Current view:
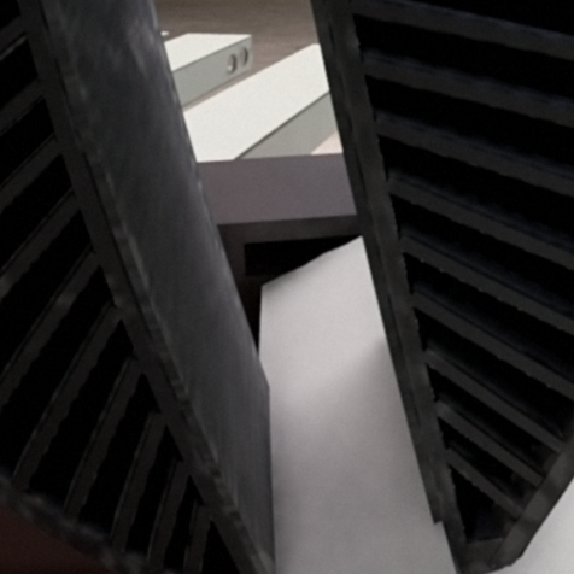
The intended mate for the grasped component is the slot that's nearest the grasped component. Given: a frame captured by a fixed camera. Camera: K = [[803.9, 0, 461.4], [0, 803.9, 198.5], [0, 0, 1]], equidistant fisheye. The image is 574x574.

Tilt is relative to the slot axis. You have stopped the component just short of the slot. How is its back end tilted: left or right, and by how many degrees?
Left, 4°

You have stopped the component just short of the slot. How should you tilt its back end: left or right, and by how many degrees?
Right, 4°

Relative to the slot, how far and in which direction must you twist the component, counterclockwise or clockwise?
Twist it 26° clockwise.

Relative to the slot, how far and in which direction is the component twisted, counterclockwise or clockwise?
It's twisted 26° counterclockwise.

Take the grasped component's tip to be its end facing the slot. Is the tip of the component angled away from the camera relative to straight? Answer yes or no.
yes

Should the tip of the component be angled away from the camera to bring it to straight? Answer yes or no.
no

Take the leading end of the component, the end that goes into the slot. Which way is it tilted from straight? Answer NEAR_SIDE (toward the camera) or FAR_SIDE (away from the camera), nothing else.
FAR_SIDE

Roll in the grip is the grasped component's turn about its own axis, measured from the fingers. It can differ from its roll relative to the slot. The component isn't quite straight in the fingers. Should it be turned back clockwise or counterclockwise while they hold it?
It should be turned back clockwise, 14 degrees.

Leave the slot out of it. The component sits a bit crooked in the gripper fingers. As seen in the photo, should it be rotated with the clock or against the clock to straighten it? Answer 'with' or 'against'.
with

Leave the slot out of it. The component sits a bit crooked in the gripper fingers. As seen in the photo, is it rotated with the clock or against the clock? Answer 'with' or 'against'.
against
